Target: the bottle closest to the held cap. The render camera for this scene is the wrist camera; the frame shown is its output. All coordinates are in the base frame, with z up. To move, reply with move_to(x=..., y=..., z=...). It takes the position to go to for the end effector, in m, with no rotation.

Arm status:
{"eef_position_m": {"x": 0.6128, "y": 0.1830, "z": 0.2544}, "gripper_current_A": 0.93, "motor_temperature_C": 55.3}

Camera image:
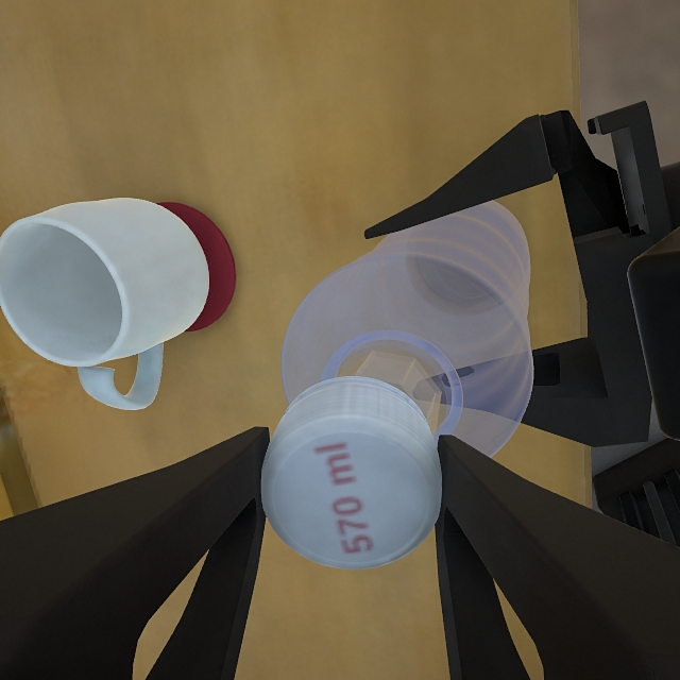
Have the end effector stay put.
move_to(x=0.6128, y=0.1830, z=0.2544)

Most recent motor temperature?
55.3 C
